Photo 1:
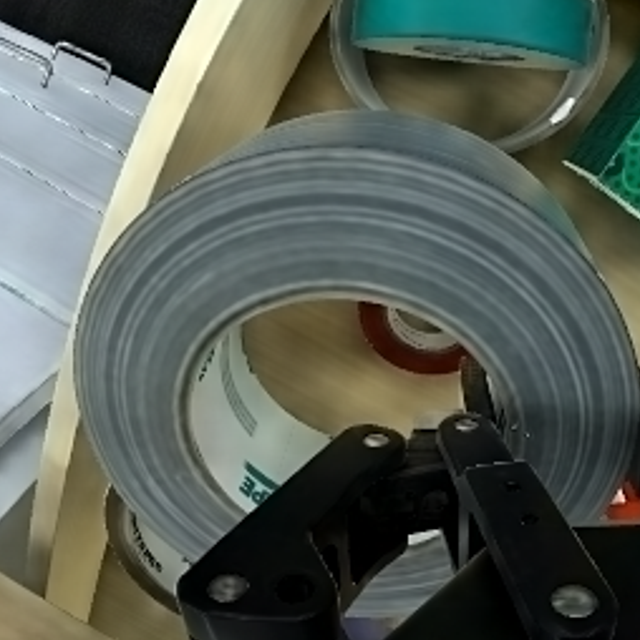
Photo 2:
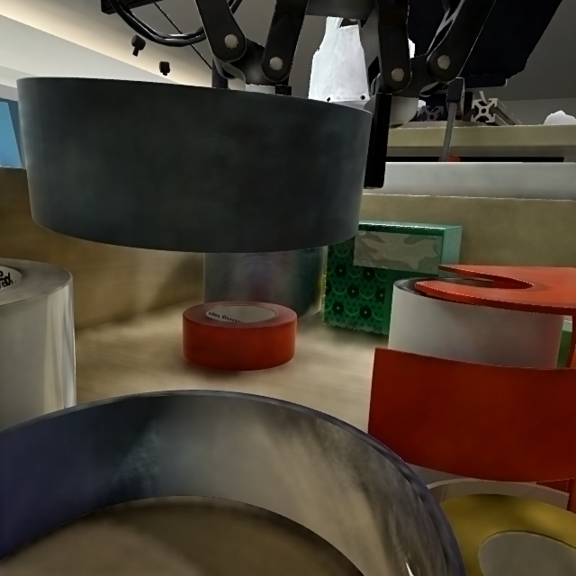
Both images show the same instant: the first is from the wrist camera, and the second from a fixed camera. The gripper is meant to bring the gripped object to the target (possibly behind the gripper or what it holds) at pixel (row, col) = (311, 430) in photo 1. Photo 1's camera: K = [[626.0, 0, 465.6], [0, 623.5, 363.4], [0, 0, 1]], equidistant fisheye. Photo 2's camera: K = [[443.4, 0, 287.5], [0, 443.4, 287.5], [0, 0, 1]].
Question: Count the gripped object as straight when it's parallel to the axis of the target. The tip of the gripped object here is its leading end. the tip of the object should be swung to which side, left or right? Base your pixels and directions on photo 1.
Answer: right

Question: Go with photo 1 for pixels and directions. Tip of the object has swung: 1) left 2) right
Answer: 1

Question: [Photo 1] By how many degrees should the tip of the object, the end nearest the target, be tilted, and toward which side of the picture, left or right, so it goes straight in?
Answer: 3° to the right

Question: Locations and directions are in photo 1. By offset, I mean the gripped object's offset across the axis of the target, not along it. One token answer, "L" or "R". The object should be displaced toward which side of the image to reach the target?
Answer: R

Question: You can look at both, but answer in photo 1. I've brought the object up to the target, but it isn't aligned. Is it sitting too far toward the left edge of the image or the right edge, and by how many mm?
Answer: The left edge, 17.9 mm

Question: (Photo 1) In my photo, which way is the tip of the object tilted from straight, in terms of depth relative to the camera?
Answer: Toward the camera

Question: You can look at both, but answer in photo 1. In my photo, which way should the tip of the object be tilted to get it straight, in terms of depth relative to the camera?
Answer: Away from the camera

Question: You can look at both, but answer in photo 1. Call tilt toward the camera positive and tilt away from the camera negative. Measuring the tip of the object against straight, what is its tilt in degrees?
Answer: +7°
